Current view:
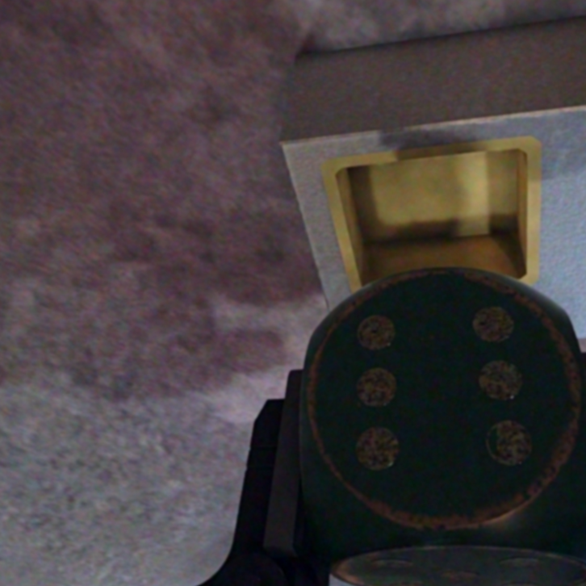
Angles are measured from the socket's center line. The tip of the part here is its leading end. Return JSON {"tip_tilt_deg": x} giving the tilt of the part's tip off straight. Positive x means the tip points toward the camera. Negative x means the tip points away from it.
{"tip_tilt_deg": 10}
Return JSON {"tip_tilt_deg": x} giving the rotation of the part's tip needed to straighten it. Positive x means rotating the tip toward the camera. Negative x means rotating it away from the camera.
{"tip_tilt_deg": -10}
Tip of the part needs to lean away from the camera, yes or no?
Yes
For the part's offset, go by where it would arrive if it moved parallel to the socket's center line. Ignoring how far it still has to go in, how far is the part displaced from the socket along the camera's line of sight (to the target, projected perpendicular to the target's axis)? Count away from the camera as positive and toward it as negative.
-17.0 mm
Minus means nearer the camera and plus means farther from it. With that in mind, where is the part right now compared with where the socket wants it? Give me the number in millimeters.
-17.0 mm
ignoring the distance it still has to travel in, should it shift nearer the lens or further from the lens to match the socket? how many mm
further from the lens, 17.0 mm
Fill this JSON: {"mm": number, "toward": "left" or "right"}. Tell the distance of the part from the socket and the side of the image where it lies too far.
{"mm": 0.9, "toward": "left"}
